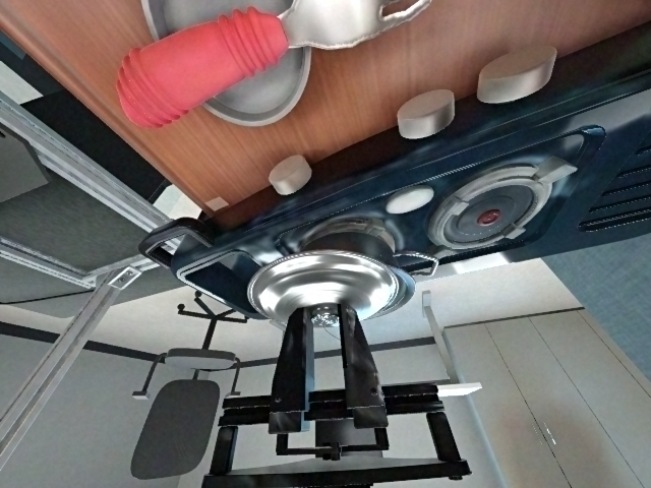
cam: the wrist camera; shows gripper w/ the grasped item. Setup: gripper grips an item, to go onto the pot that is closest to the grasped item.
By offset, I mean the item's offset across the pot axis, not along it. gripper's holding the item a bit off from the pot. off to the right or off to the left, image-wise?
to the left

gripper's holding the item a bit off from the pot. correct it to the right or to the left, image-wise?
to the right

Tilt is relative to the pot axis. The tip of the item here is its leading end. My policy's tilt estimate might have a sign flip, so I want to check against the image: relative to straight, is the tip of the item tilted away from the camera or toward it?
The tip is tilted away from the camera.

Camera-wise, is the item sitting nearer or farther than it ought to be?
nearer

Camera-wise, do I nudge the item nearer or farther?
farther
